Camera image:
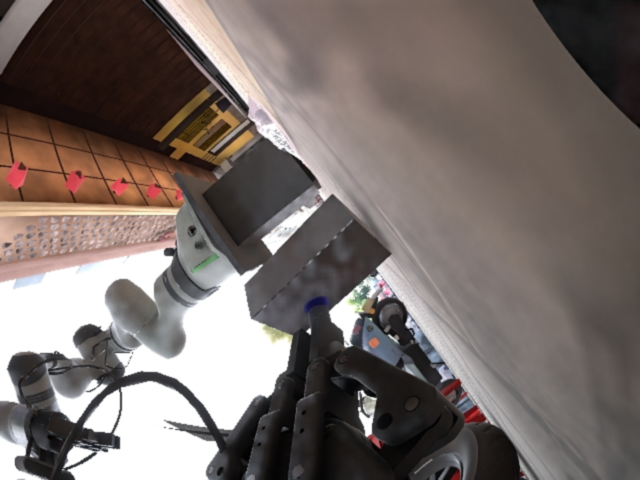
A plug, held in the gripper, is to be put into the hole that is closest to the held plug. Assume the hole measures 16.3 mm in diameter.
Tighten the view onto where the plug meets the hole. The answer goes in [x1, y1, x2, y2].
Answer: [270, 270, 370, 370]
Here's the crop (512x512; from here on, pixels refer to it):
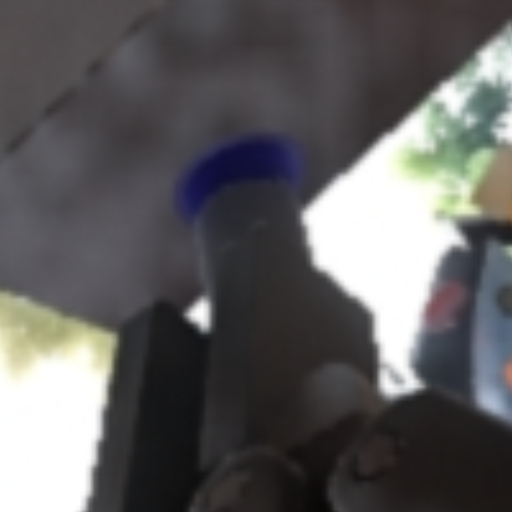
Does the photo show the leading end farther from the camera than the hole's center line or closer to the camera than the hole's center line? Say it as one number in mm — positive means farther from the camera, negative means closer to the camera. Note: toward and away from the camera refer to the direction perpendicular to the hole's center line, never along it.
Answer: 1.6
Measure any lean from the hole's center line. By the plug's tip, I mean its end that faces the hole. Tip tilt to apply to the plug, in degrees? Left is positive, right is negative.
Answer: +11°
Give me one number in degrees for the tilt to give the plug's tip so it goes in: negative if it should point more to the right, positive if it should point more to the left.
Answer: +11°
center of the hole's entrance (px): [240, 183]
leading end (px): [248, 206]
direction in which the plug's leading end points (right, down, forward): [-0.13, -0.55, 0.82]
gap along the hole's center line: 3.0 mm
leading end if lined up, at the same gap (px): [247, 198]
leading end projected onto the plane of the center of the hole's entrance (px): [241, 190]
